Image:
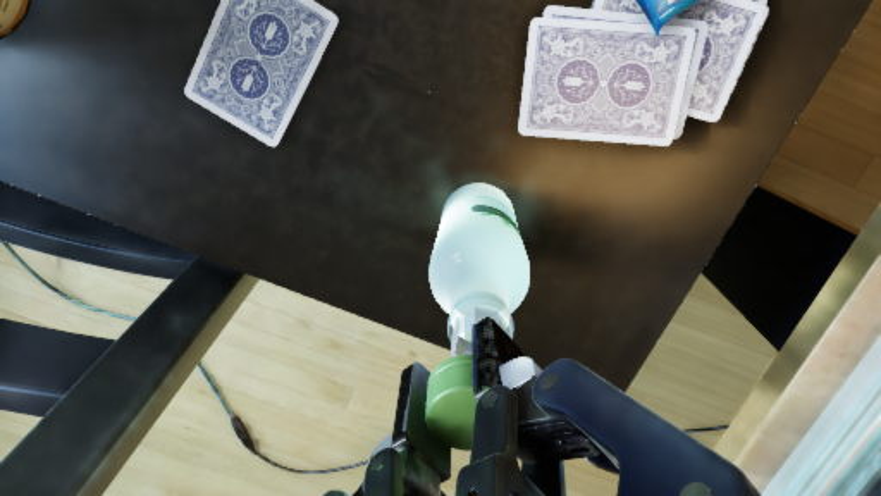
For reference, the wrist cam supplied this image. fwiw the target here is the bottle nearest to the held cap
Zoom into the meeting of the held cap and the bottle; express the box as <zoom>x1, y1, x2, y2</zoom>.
<zoom>400, 270, 580, 450</zoom>
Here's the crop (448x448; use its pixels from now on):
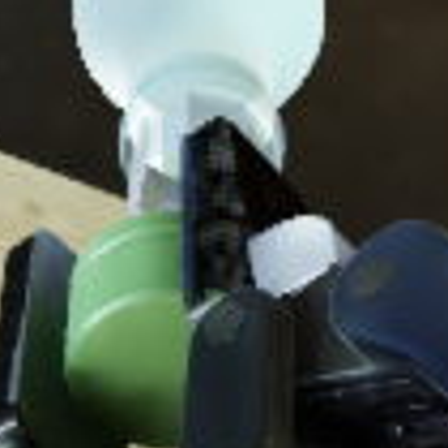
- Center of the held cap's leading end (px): (171, 291)
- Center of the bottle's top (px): (202, 196)
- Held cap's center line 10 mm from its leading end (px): (171, 343)
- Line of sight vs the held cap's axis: 40.9°
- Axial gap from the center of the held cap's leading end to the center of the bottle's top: 15.7 mm
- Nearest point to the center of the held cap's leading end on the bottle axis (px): (203, 258)
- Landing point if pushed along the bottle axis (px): (172, 227)
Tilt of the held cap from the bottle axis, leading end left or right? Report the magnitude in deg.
0.7° left
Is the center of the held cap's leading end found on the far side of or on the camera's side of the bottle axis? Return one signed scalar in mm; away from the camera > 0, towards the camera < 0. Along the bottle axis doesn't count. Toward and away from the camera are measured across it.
5.3
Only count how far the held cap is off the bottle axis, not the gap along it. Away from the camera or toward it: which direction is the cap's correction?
Toward the camera.
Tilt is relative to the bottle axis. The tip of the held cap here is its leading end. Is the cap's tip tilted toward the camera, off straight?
Yes.
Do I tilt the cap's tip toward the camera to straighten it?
No.
